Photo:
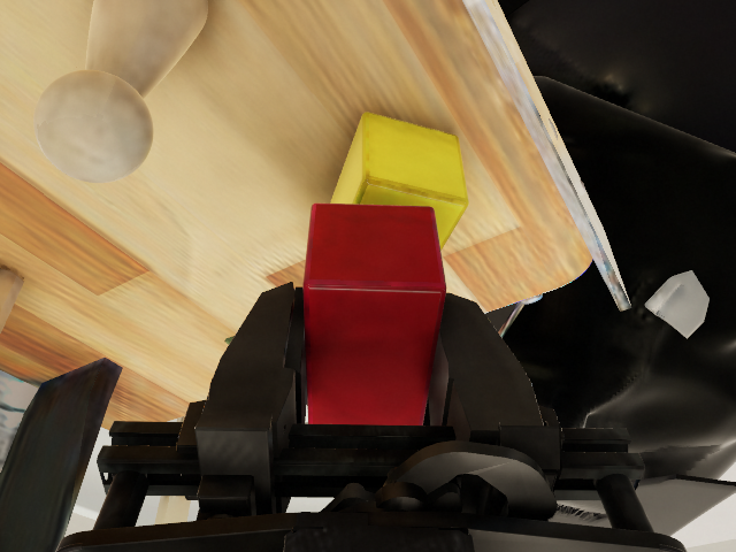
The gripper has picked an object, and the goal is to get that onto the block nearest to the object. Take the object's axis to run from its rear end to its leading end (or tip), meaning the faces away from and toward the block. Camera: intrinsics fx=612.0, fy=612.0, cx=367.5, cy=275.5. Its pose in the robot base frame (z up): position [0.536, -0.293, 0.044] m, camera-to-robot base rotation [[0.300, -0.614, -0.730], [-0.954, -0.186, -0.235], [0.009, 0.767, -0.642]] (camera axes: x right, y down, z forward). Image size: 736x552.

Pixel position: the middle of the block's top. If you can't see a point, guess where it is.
(380, 266)
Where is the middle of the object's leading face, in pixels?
(367, 294)
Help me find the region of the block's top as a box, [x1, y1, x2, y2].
[307, 178, 472, 332]
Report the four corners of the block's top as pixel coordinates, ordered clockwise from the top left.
(363, 178), (472, 203), (394, 332), (307, 317)
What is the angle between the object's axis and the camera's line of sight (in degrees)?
43.3°
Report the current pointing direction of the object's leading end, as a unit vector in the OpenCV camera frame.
[-0.01, -0.66, 0.75]
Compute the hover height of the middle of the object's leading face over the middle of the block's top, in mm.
12.2 mm
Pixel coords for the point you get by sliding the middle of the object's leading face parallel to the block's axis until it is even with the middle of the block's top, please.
(367, 260)
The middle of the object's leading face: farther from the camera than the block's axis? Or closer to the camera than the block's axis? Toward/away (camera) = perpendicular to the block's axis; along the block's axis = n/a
Closer
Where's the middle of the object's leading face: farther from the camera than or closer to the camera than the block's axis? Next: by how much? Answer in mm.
Closer, 2.8 mm
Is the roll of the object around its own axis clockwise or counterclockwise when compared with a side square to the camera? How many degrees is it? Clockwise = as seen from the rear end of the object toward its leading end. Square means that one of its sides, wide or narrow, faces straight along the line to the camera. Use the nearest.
Clockwise, 3.0°
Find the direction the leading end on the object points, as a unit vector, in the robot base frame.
[-0.14, -0.04, -0.99]
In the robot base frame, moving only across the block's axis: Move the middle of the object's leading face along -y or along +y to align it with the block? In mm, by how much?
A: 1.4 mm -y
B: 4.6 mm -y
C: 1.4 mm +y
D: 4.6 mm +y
B
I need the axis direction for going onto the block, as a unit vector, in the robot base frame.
[0.00, 0.00, -1.00]
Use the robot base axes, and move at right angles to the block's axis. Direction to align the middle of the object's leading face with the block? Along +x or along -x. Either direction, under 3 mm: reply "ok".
ok
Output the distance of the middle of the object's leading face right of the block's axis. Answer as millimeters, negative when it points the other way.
-3.9
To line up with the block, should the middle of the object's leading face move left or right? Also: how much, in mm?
Right, 3.9 mm
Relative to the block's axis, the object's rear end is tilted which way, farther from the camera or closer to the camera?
Closer
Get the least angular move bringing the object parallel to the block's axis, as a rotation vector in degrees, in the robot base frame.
[2, -8, 0]
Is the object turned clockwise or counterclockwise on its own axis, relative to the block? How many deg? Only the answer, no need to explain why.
Counterclockwise, 14.9°
